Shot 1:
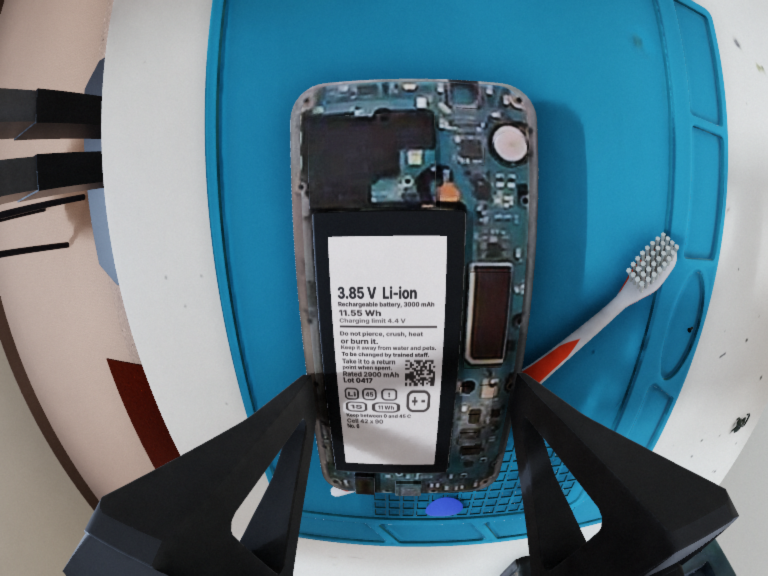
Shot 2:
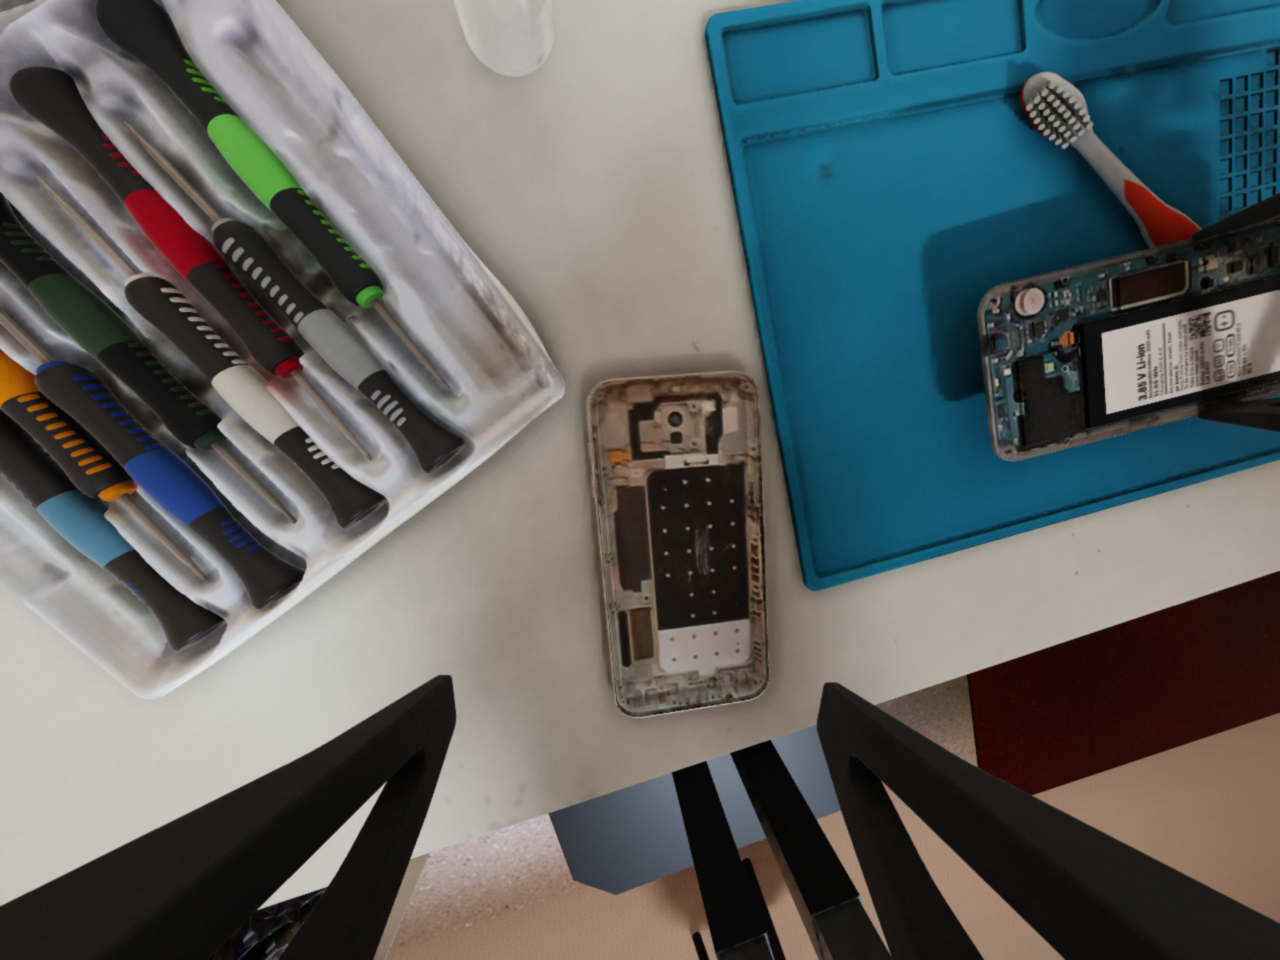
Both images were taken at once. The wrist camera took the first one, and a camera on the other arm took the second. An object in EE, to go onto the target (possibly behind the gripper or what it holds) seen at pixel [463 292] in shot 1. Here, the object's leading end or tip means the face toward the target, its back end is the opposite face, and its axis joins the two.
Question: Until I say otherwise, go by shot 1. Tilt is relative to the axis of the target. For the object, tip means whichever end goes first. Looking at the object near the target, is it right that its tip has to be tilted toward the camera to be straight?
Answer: Yes

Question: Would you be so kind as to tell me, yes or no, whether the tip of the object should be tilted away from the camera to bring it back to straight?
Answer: No

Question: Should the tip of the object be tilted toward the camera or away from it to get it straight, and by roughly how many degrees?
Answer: Toward the camera, 3°

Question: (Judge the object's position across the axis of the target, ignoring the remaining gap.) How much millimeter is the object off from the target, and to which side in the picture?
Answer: 18.3 mm to the left

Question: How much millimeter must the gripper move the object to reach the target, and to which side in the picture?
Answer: 18.3 mm to the right
